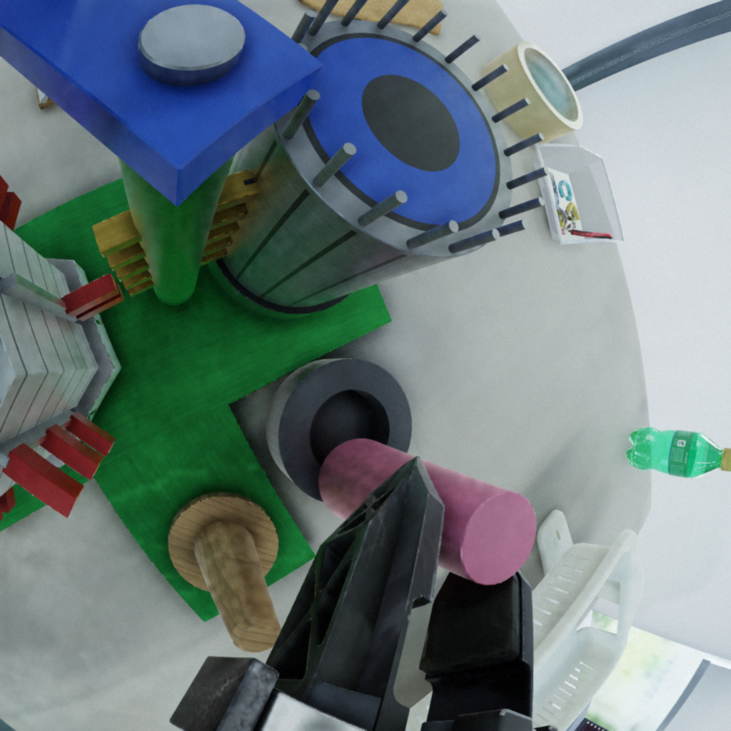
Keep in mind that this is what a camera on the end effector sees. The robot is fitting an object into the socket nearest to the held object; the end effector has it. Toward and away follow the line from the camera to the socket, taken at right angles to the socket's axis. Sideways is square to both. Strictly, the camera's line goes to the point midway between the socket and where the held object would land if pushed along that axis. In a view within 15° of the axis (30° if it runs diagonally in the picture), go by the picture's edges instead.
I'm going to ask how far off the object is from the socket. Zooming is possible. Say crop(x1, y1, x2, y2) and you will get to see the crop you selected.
crop(270, 290, 670, 690)
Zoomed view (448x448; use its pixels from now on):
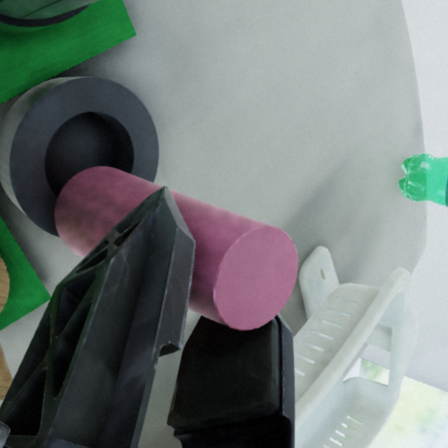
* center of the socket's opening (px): (91, 161)
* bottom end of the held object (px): (101, 213)
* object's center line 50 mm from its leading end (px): (151, 236)
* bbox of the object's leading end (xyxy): [54, 166, 145, 259]
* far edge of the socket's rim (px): (128, 180)
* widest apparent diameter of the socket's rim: 99 px
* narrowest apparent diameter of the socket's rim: 87 px
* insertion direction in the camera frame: [-0.48, -0.01, 0.88]
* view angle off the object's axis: 21°
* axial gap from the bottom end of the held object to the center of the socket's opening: 1.07 cm
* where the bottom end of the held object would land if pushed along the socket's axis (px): (90, 207)

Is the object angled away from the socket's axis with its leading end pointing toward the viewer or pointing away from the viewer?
away

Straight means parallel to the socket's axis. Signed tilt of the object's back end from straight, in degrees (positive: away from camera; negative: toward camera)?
-12°

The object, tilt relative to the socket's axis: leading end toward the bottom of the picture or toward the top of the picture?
down

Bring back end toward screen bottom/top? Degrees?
Toward screen bottom, 3°
